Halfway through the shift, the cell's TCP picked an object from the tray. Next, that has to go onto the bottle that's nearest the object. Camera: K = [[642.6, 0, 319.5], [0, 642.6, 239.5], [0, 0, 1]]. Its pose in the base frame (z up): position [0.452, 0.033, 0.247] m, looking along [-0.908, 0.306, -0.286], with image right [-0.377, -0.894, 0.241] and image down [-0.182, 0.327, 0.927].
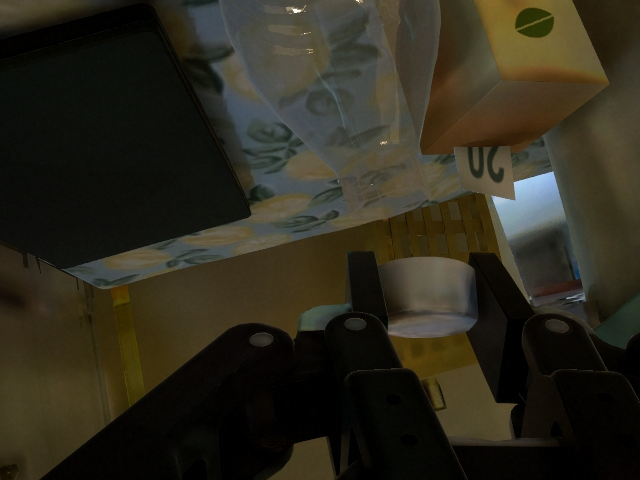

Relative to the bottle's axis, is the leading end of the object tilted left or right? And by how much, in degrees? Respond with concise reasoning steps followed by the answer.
Leading end at (421, 273)
10 mm back along its center line: (423, 310)
If it were straight, that would be at (432, 310)
The difference has a component of 8.9 px left
At about 3.93 px/mm, that's 8.9 / 3.93 = 2.3 mm
Its back end leans asin(2.3 / 10) = 13° that way, so its leading end points right
Answer: 13° right
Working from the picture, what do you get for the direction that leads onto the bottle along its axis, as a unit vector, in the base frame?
[0.00, 0.00, -1.00]
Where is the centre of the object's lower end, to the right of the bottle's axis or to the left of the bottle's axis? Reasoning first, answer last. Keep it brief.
Leading end at (421, 273), bottle at (390, 205)
Gap along the axis ≈ 20.4 mm
Pushed straight on, it lands at (399, 202)
Its miss has a component of 9.3 px right
Scale that way ≈ 3.72 px/mm
Offset = 9.3 / 3.72 = 2.5 mm
Answer: right
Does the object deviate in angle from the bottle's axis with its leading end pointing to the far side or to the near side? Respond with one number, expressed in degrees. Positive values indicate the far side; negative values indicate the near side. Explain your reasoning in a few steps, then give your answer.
If it were straight, the object would be seen about 79° from end-on
It's seen about 71° from end-on
Its back end leans 79 - 71 = 8° to the near side, so its leading end points to the far side
Answer: 8
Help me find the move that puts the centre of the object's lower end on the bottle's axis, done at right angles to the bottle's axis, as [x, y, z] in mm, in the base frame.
[0.9, 2.4, 0.0]
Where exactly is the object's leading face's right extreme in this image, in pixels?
(476, 270)
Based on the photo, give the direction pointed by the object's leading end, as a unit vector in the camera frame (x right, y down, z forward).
[0.01, -0.93, 0.38]
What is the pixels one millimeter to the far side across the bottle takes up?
1.1
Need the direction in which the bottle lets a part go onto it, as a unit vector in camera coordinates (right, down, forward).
[-0.24, -0.93, 0.29]
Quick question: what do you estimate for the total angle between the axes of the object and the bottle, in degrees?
15
